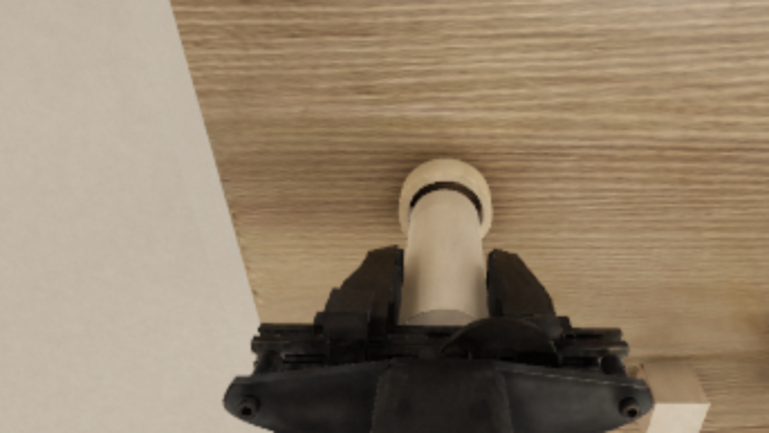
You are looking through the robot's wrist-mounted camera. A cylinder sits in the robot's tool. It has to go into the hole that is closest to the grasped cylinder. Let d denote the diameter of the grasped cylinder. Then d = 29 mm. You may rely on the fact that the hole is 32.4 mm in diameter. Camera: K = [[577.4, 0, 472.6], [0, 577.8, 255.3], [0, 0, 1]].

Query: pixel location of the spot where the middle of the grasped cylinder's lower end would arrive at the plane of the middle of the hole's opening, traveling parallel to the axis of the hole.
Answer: (444, 215)
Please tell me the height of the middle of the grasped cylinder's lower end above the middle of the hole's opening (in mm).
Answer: 4.9
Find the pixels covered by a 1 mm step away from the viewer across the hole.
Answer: 2.0
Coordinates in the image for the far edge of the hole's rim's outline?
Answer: (444, 247)
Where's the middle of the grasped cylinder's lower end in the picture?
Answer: (444, 220)
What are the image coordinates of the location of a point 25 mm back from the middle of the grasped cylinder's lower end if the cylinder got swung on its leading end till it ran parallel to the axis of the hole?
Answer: (443, 252)
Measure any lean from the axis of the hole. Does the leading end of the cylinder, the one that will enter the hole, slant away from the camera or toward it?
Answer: away
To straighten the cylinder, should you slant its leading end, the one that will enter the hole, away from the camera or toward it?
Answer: toward
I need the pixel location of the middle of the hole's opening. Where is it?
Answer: (445, 215)
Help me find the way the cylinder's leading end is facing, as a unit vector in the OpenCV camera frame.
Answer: [-0.04, -0.47, 0.88]
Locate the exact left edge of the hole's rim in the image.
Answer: (407, 214)
